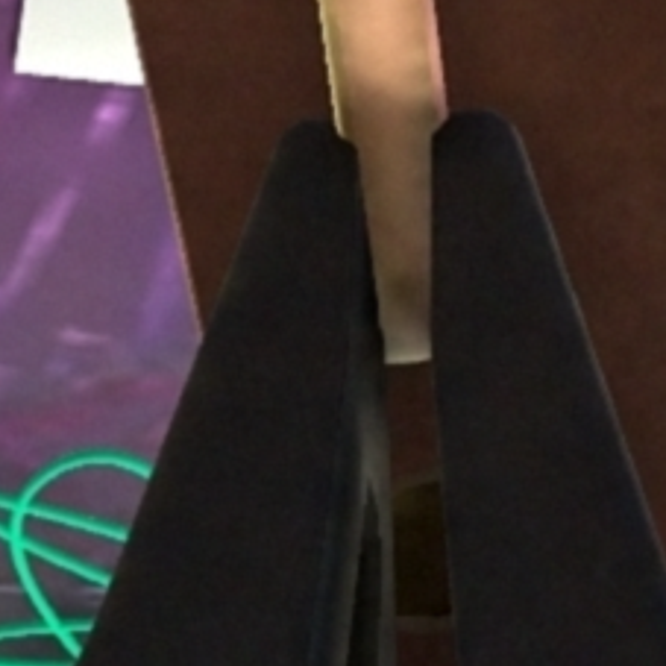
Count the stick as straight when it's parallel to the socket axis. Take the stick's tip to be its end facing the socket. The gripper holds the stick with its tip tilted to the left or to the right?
The tip is tilted to the right.

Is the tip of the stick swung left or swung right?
It's swung right.

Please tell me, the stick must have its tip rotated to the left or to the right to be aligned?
To the left.

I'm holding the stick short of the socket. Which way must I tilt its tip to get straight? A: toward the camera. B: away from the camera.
B

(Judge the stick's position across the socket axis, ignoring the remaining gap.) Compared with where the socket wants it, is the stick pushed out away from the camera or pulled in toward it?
Pushed out
